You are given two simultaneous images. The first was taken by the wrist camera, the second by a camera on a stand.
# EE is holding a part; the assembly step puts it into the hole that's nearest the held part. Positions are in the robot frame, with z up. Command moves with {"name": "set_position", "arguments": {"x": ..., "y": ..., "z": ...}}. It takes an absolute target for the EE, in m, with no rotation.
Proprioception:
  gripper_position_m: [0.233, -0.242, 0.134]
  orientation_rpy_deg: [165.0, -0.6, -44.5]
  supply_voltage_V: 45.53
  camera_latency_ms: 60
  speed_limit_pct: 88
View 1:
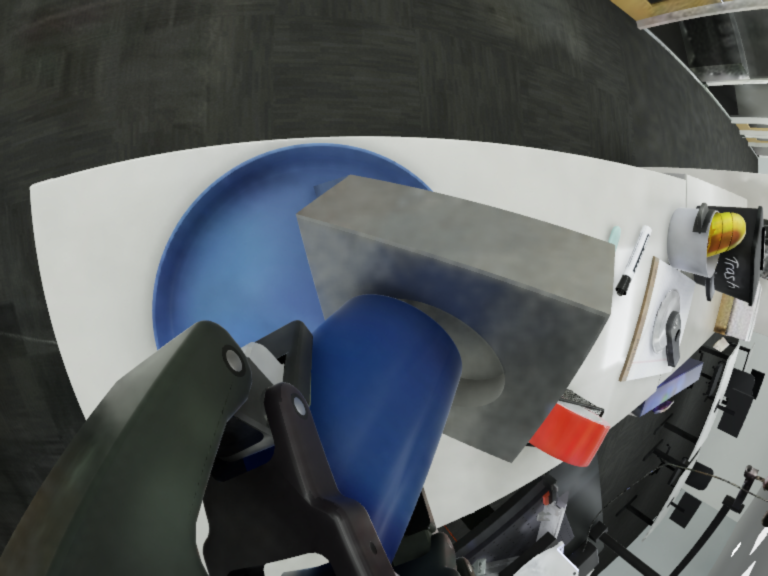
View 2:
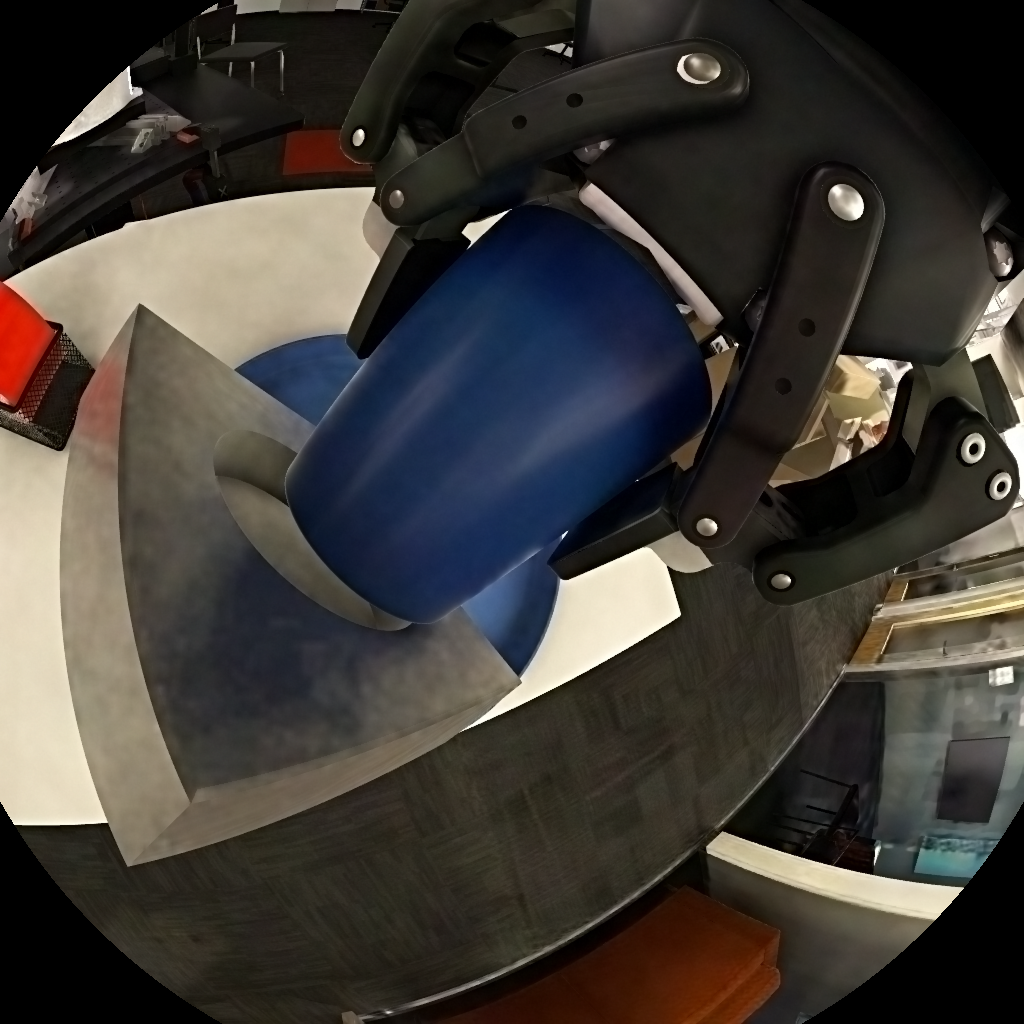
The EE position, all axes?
[0.233, -0.242, 0.134]
